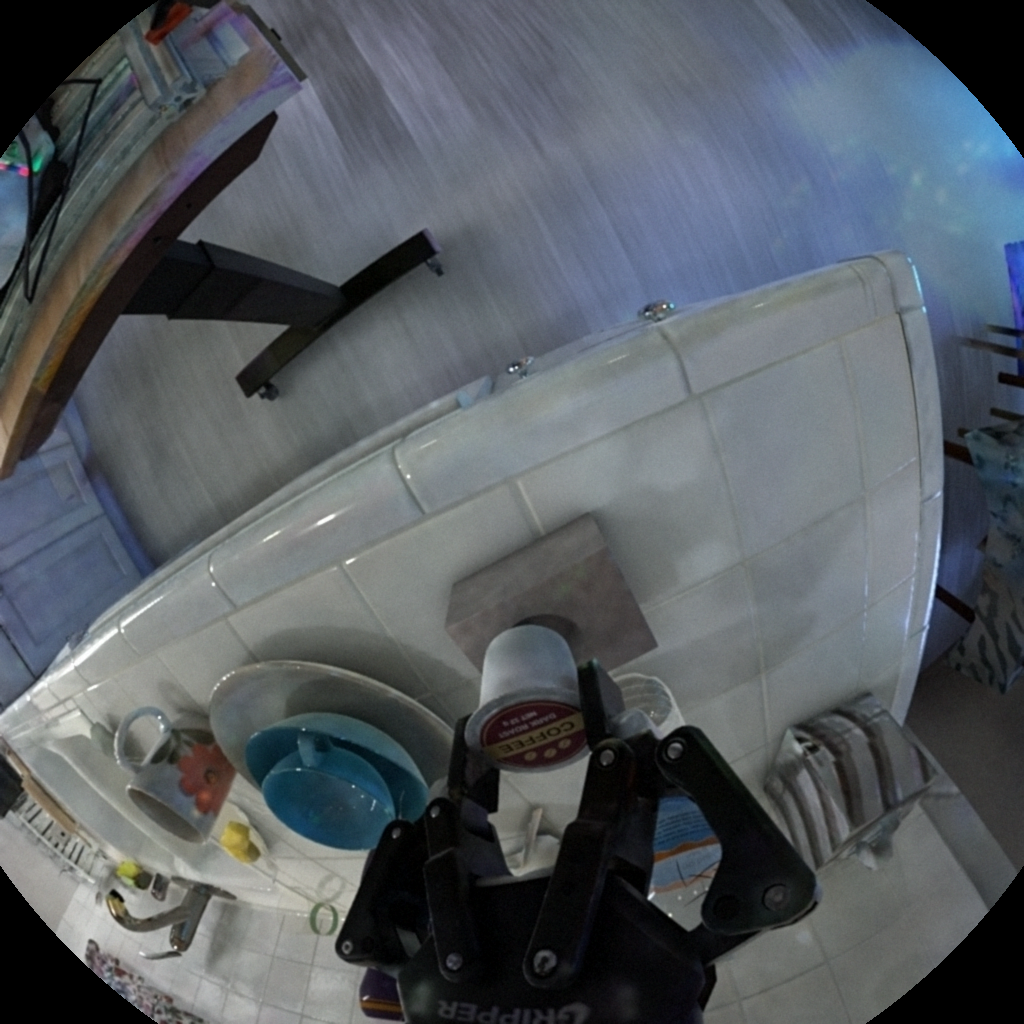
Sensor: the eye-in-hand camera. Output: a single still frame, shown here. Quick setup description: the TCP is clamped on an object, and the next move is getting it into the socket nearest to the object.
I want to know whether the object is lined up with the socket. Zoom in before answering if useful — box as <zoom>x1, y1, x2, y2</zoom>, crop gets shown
<zoom>400, 500, 670, 770</zoom>
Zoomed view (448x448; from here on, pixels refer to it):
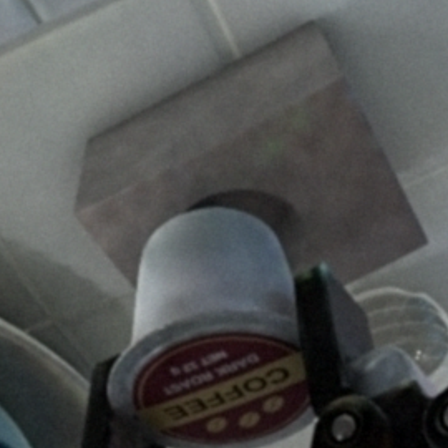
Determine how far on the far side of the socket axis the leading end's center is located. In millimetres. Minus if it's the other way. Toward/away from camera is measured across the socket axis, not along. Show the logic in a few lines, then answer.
Leading end at (211, 260), socket at (238, 246)
Gap along the axis ≈ 20.1 mm
Pushed straight in, it lands at (207, 216)
Its miss has a component of 33.0 px toward the camera
Scale that way ≈ 2.67 px/mm
Offset = 33.0 / 2.67 = 12.4 mm
Final answer: -12.4
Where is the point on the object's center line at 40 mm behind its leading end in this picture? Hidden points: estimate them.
(224, 374)
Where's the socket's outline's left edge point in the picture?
(169, 254)
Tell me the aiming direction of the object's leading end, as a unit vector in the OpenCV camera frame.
[-0.04, -0.37, 0.93]
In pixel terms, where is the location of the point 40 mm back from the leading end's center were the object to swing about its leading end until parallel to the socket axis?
(221, 371)
